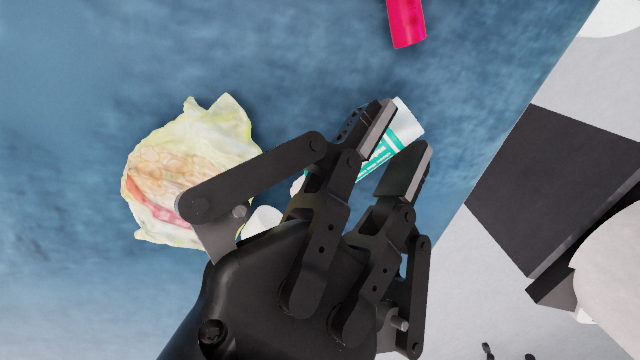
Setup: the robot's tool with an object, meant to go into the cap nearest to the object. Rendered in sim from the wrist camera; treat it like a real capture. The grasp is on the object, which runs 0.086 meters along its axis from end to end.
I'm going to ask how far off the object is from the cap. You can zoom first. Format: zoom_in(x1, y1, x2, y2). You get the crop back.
zoom_in(230, 170, 340, 280)
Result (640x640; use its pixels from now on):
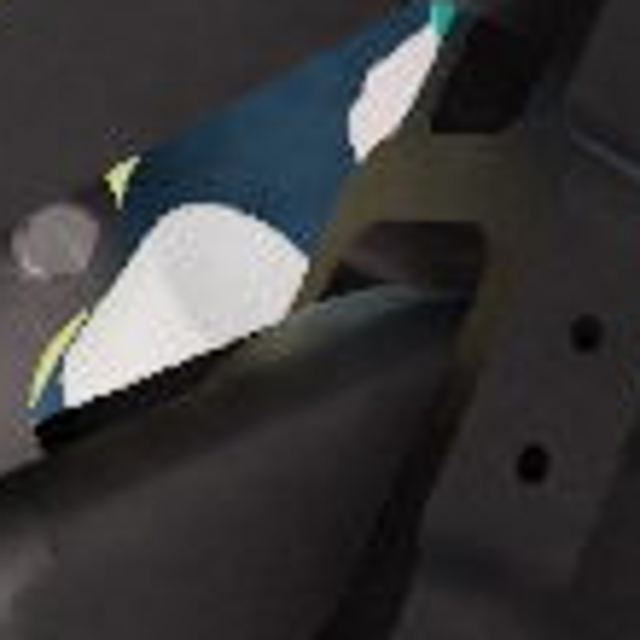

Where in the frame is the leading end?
(406, 168)

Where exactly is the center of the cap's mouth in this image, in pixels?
(247, 282)

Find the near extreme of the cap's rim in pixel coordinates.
(210, 326)

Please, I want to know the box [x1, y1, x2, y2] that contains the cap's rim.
[164, 213, 326, 355]

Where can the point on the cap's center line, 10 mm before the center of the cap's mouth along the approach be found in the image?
(290, 228)

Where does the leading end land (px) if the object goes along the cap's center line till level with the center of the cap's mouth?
(277, 327)

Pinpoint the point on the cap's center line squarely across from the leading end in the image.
(372, 123)

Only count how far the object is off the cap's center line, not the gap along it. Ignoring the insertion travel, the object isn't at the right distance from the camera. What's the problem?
It's too close to the camera.

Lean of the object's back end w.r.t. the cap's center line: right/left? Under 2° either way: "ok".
right

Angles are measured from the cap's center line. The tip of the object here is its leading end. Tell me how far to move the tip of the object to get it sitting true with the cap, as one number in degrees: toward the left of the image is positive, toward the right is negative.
-12.4°
